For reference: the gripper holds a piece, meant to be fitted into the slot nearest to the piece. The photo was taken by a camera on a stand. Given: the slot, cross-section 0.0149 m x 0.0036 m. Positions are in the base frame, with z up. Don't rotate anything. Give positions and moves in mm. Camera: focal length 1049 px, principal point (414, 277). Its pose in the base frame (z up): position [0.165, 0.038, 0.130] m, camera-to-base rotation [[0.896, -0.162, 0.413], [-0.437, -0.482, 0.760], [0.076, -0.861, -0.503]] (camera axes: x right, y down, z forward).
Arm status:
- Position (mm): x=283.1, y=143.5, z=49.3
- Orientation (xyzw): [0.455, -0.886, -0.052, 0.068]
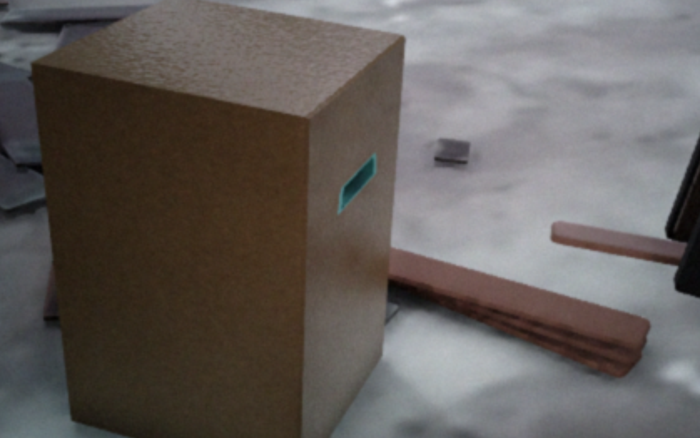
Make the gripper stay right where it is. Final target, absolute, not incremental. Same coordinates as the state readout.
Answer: x=283.1, y=143.5, z=49.3

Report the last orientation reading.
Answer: [0.455, -0.886, -0.052, 0.068]
